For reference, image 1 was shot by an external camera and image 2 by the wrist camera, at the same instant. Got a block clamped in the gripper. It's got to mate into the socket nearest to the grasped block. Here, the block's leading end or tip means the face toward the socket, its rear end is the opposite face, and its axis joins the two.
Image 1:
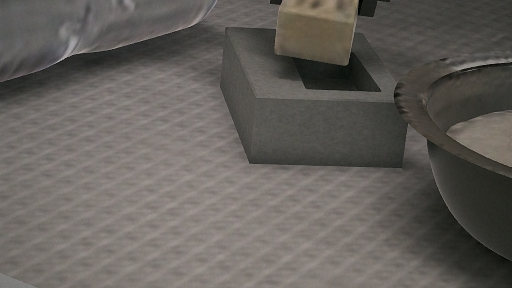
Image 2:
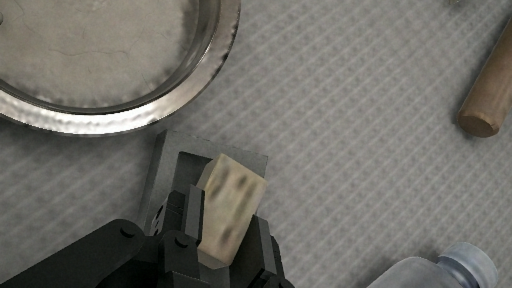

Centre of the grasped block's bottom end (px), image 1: [318, 30]
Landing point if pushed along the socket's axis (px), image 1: [315, 64]

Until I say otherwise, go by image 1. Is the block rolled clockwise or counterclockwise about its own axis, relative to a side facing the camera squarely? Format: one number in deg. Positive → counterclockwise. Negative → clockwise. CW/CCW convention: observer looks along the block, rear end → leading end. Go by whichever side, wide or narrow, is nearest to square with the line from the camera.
-4
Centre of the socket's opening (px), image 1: [331, 69]

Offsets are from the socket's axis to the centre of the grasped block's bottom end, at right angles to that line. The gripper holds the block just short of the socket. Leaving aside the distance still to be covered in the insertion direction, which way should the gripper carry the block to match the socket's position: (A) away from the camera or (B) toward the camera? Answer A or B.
B

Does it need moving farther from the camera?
No.
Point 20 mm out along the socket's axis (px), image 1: [338, 15]
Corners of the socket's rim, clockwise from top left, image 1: [284, 48], [355, 51], [382, 92], [306, 89]

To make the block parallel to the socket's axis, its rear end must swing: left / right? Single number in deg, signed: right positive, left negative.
-1

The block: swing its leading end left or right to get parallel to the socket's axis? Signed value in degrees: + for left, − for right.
-1

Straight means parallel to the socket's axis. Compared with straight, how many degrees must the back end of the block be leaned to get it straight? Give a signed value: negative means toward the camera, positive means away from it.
+13°

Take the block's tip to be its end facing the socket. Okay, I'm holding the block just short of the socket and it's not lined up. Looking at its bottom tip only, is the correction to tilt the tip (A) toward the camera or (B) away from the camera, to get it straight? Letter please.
A

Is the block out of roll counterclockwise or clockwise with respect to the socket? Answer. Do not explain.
Clockwise

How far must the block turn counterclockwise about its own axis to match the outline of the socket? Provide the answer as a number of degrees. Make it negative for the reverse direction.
17
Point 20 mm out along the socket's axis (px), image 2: [208, 201]
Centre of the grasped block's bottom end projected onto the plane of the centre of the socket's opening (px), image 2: [203, 215]
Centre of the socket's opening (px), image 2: [196, 201]

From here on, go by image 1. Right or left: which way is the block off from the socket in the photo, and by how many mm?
Left, 6.1 mm

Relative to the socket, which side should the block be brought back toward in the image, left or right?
Right
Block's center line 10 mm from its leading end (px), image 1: [322, 5]

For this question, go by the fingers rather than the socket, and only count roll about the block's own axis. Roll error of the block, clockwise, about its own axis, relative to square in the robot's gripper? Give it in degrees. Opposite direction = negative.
5
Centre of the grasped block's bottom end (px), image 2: [211, 216]
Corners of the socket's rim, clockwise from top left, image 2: [179, 150], [231, 163], [212, 252], [157, 242]

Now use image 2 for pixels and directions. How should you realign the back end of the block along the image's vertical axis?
Tilt it down

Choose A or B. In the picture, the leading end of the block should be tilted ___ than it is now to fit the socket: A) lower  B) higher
B
